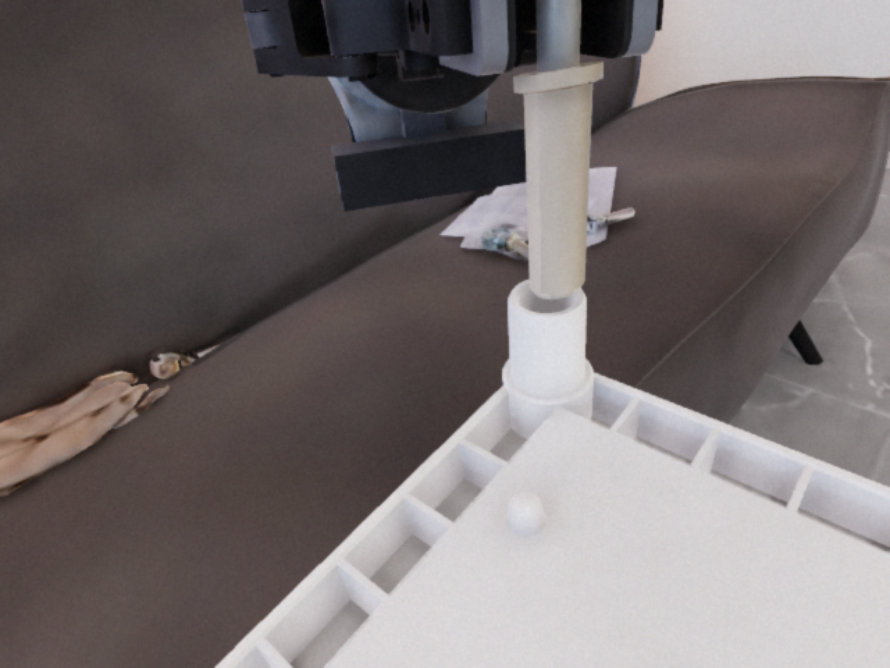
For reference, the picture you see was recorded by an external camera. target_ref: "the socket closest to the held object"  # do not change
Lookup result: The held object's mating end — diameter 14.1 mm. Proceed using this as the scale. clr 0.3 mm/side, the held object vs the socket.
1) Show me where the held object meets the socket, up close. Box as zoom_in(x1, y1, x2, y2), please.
zoom_in(390, 100, 670, 380)
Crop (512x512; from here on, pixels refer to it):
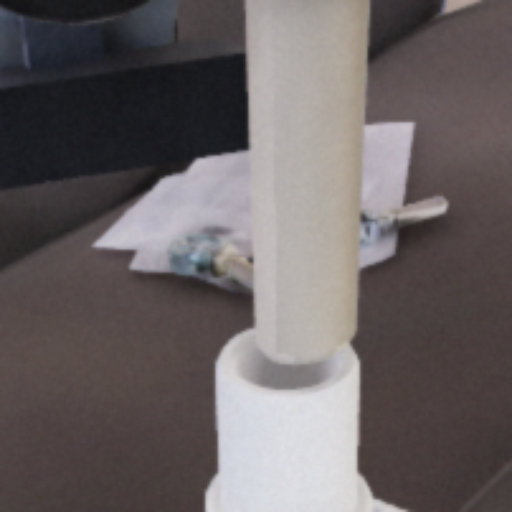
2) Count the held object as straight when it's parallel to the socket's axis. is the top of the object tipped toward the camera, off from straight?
no
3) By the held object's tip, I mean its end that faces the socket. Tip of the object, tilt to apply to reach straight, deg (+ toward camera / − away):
-6.6°
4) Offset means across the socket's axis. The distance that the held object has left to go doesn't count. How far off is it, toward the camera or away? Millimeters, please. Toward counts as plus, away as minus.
+2.9 mm
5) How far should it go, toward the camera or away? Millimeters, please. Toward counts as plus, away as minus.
-2.9 mm
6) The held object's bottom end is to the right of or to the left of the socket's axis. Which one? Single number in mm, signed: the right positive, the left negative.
2.6
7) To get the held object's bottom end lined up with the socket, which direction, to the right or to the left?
left
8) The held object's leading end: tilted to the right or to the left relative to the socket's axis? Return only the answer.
right
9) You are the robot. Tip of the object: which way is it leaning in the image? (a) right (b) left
a
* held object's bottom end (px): (305, 350)
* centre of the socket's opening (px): (286, 357)
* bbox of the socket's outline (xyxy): [232, 328, 341, 388]
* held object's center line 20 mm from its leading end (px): (300, 209)
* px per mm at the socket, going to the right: 7.2
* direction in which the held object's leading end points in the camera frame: [0.13, 0.86, 0.49]
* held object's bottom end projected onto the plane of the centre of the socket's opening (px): (305, 368)
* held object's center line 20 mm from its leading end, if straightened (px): (305, 216)
